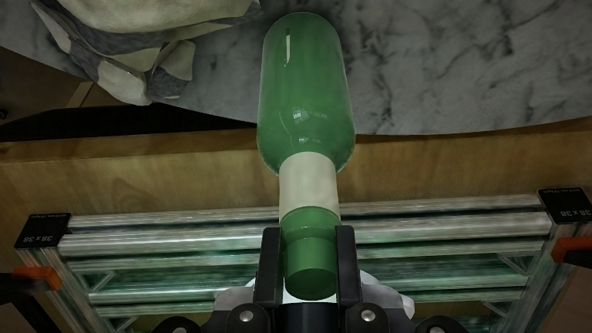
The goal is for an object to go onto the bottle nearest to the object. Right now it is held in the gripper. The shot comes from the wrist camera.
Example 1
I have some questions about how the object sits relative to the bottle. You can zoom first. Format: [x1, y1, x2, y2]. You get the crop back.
[250, 213, 370, 333]
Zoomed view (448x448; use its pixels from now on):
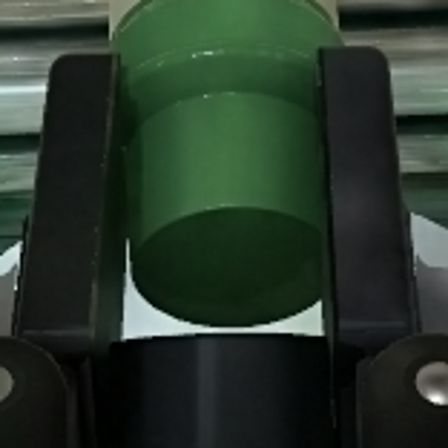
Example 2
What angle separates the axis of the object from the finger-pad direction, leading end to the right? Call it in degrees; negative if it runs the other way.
-1
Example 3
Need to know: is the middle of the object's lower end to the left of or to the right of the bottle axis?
Left
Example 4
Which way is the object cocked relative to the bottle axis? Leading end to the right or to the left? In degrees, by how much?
Right, 1°
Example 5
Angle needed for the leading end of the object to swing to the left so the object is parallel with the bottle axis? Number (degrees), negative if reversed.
1
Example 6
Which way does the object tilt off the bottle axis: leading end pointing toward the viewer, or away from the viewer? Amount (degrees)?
Toward, 27°
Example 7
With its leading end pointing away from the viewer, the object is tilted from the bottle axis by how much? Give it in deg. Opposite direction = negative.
-27
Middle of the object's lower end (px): (222, 344)
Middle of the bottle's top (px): (235, 270)
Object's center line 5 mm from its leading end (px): (223, 401)
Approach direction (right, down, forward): [-0.02, -0.67, 0.74]
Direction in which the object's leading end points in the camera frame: [-0.02, -0.93, 0.36]
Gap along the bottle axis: 7.9 mm
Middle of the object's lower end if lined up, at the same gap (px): (239, 343)
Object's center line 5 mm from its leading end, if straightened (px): (224, 393)
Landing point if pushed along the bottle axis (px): (218, 271)
